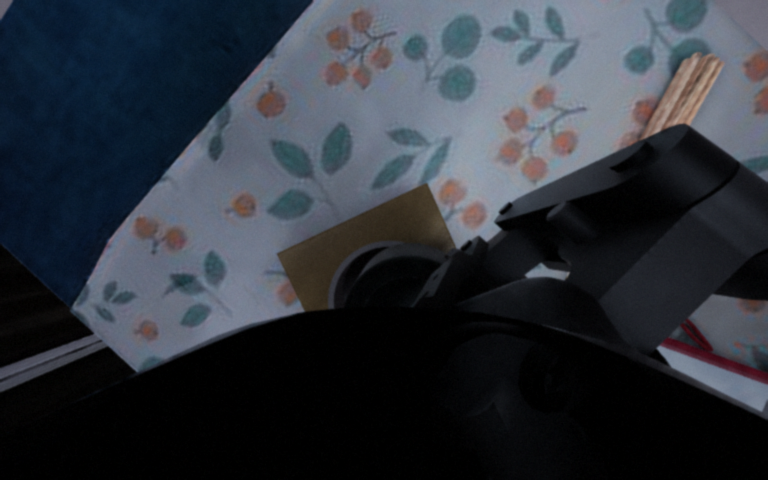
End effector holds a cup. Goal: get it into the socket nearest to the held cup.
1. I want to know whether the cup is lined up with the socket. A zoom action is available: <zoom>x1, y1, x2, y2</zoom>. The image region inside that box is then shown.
<zoom>280, 160, 520, 400</zoom>
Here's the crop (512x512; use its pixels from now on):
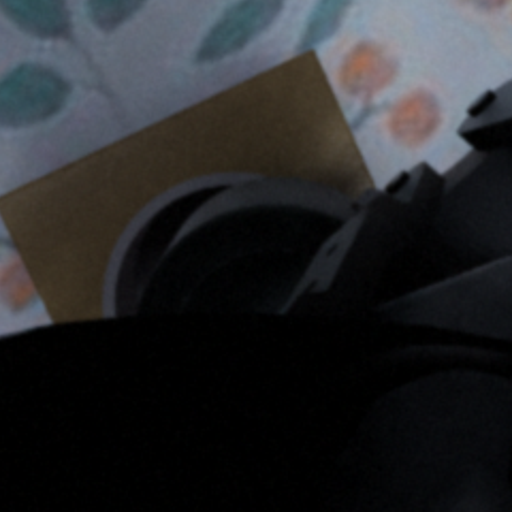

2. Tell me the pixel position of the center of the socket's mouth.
(234, 305)

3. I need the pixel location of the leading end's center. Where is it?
(281, 301)

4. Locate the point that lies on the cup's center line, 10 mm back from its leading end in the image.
(280, 309)

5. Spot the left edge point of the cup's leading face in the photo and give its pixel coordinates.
(159, 301)

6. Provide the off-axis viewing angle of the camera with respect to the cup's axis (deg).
14

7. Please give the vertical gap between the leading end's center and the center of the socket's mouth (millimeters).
5

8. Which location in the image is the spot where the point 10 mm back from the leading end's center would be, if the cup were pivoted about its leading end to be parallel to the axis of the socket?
(283, 312)

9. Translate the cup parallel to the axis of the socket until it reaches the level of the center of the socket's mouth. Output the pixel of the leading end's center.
(280, 295)

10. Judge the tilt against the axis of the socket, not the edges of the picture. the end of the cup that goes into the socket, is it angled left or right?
right

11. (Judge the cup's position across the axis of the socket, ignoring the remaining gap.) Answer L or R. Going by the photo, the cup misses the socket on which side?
R

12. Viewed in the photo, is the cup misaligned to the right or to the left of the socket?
Right

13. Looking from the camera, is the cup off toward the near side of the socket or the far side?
Near side

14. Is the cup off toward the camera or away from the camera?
toward the camera

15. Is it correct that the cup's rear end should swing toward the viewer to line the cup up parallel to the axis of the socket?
No

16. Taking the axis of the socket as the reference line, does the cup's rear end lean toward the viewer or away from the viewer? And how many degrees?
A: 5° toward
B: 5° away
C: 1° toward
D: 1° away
A

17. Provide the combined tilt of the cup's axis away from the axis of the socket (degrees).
7
